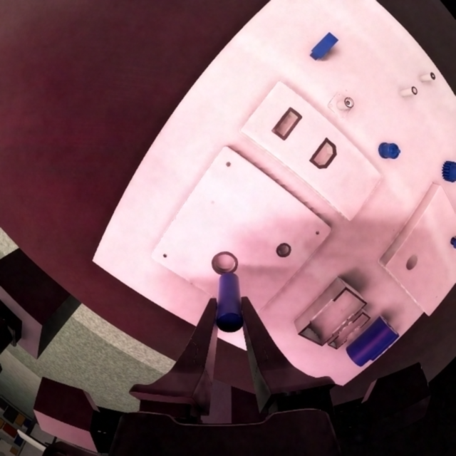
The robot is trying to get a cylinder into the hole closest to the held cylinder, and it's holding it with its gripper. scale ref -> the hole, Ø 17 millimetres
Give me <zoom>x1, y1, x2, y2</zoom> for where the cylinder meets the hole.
<zoom>180, 230, 300, 350</zoom>
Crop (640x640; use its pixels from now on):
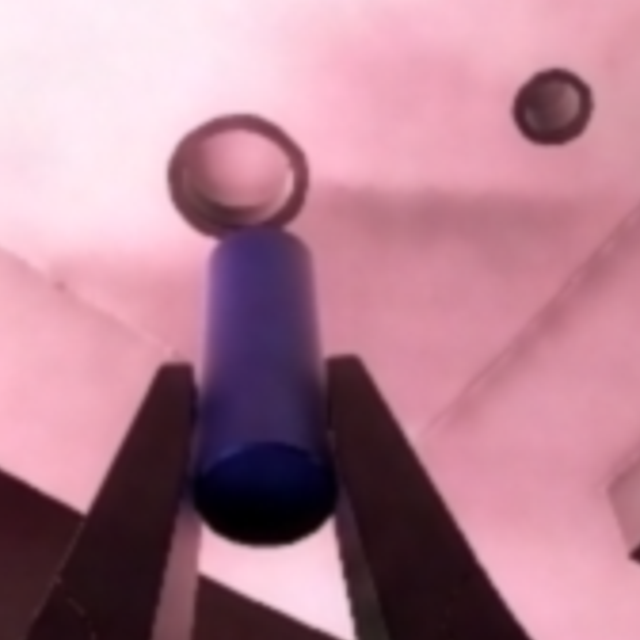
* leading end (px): (261, 272)
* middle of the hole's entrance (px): (238, 180)
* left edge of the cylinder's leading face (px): (205, 271)
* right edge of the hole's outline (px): (294, 181)
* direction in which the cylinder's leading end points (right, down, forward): [0.00, -0.30, 0.95]
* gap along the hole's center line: 16.8 mm
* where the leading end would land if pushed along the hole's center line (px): (260, 216)

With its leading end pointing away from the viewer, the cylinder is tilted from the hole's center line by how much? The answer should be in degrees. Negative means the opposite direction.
1

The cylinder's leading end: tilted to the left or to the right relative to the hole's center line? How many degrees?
0°

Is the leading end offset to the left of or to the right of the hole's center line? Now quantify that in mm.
right, 3.6 mm

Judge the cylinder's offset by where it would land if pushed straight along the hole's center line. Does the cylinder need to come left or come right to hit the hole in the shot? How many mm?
Left, 3.6 mm

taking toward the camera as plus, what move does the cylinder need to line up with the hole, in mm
+6.2 mm

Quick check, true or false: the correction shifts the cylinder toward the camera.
True
